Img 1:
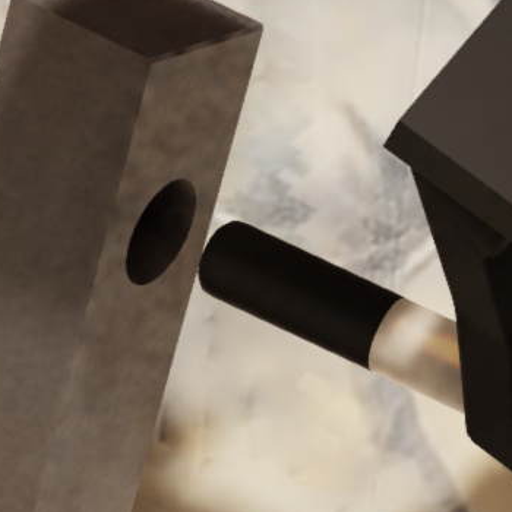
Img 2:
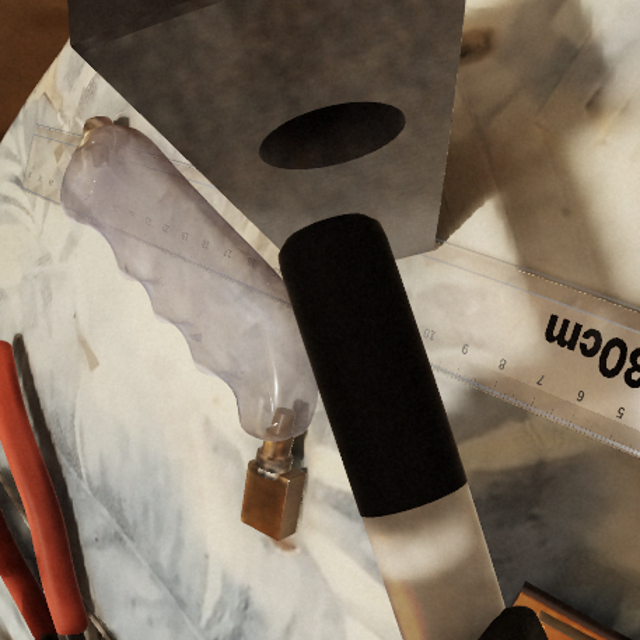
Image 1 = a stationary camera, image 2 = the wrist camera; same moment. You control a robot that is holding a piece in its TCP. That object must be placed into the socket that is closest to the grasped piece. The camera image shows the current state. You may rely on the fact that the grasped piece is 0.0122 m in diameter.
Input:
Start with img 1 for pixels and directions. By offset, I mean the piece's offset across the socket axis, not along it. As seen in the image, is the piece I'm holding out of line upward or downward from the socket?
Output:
upward

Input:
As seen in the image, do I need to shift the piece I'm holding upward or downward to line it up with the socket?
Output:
downward

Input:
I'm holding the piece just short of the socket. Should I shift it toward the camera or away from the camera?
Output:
I should shift it away from the camera.

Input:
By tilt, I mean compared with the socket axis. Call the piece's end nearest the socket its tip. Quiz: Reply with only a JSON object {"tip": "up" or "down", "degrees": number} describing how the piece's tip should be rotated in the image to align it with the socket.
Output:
{"tip": "up", "degrees": 2}

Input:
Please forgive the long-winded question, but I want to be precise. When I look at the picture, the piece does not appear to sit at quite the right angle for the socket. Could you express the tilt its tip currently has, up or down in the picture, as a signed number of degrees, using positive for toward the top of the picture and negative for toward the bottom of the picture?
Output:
-2°

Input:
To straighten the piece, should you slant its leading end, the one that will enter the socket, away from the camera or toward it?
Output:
away
